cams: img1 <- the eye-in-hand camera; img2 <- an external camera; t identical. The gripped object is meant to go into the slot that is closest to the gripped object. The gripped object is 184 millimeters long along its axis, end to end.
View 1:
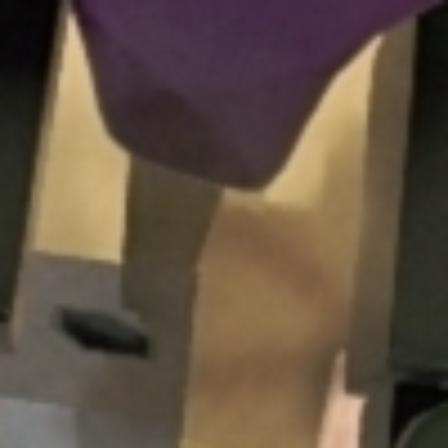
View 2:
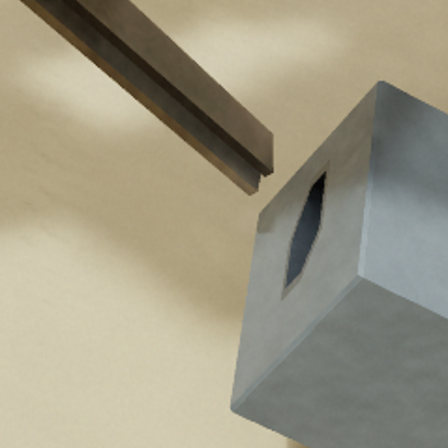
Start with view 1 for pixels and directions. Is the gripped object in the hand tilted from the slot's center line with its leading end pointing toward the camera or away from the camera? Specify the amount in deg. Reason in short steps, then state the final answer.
If it were straight, the gripped object would be seen about 35° from end-on
It's seen about 18° from end-on
Its rear end leans 35 - 18 = 17° toward the camera, so its leading end points away from the camera
Answer: Away, 17°

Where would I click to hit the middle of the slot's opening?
[104, 333]

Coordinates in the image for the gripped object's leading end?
[148, 315]

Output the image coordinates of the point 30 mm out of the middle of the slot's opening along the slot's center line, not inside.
[111, 217]

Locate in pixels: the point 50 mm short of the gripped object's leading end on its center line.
[167, 194]

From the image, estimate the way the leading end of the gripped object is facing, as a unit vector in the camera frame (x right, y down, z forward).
[-0.19, 0.53, 0.83]

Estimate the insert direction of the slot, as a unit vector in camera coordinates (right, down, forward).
[-0.18, 0.75, 0.63]

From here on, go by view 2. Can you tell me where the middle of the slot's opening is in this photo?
[306, 228]

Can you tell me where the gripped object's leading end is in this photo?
[266, 169]

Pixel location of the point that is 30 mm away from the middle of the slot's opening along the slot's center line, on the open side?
[91, 123]

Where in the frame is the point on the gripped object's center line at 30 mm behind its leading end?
[97, 20]

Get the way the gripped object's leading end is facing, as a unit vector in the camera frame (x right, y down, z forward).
[0.63, 0.62, 0.47]

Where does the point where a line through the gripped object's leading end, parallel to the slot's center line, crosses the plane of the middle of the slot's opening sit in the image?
[310, 190]

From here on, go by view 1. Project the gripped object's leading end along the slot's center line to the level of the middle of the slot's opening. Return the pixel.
[145, 337]

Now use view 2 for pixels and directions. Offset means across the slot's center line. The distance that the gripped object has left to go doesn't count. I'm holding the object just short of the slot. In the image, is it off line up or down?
up

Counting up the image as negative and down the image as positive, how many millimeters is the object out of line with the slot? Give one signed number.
-4.4 mm
